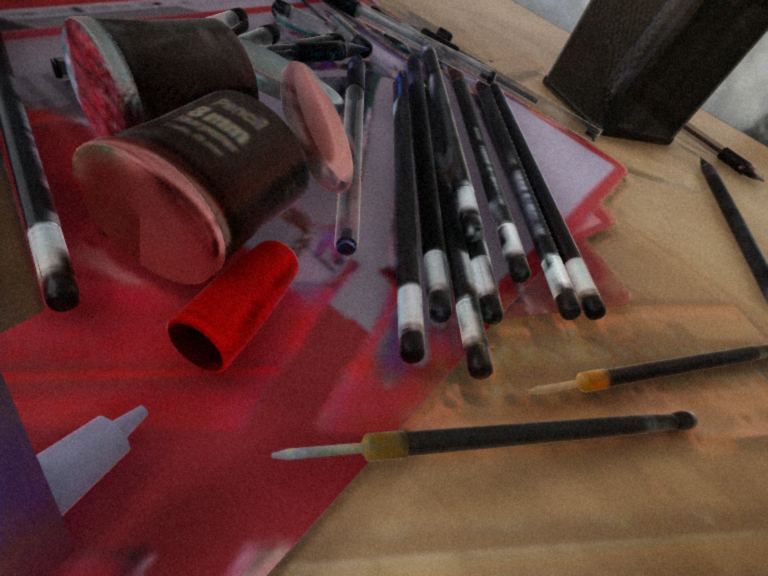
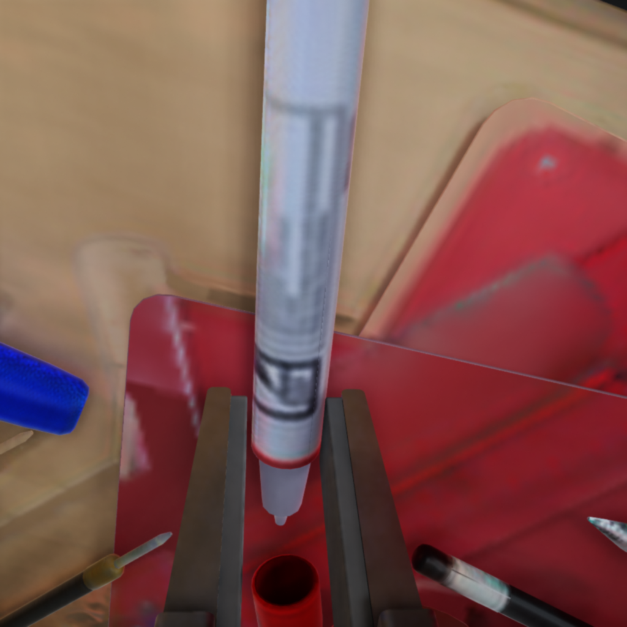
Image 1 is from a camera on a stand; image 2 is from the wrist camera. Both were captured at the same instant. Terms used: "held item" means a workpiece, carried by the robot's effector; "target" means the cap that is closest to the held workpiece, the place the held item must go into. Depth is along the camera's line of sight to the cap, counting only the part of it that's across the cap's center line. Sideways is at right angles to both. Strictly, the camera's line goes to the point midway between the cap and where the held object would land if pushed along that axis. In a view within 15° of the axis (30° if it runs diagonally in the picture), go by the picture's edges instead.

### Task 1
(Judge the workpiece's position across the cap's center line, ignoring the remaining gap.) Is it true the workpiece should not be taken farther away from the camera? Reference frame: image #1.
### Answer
Yes

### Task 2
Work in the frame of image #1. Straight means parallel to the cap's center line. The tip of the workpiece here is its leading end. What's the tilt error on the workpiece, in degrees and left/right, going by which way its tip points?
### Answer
9° right

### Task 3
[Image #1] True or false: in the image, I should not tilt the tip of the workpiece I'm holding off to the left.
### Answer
False

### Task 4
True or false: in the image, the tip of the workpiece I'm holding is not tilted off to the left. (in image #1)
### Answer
True

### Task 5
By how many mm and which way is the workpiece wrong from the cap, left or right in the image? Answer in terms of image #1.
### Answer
1.3 mm right

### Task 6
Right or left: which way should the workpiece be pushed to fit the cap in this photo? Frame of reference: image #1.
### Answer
It should be pushed to the left.

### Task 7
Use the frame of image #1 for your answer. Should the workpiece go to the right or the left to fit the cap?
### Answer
It should go to the left.
